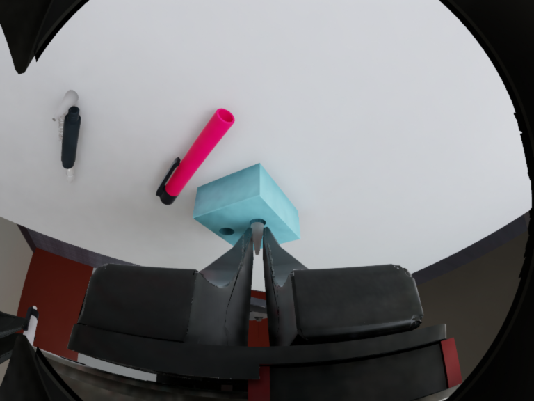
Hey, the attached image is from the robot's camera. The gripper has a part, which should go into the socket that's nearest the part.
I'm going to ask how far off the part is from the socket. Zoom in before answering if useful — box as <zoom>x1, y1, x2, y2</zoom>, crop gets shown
<zoom>200, 190, 300, 290</zoom>
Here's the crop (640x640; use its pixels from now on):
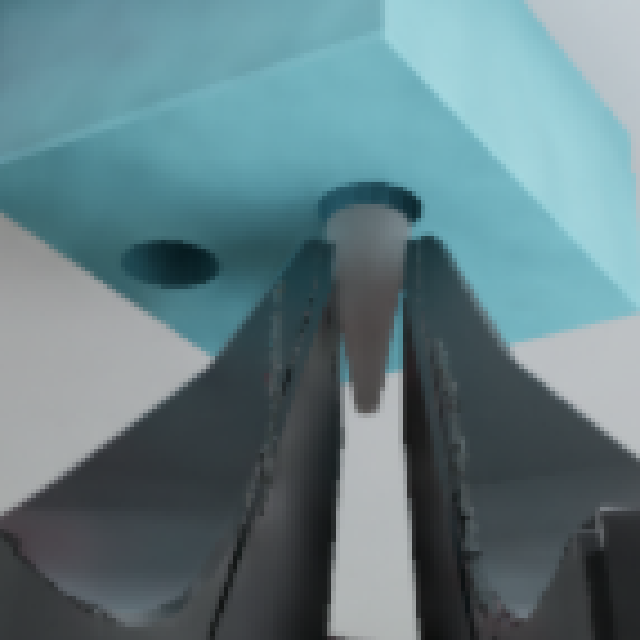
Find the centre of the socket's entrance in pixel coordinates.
(369, 209)
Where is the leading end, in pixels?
(368, 226)
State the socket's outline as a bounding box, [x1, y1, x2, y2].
[316, 182, 422, 235]
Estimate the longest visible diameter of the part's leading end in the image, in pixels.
83 px
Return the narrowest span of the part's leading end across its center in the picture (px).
44 px
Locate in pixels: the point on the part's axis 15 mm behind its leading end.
(367, 370)
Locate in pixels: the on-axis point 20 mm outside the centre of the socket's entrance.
(370, 405)
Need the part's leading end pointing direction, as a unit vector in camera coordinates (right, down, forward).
[-0.02, -0.79, 0.62]
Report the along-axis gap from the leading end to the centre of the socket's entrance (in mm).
1.9 mm
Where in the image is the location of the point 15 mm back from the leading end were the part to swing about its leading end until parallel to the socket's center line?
(368, 373)
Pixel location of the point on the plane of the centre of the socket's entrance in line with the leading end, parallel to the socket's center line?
(368, 209)
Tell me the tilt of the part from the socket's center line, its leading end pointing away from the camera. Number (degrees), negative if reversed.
3
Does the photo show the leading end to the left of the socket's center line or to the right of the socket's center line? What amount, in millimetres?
Left, 0.1 mm
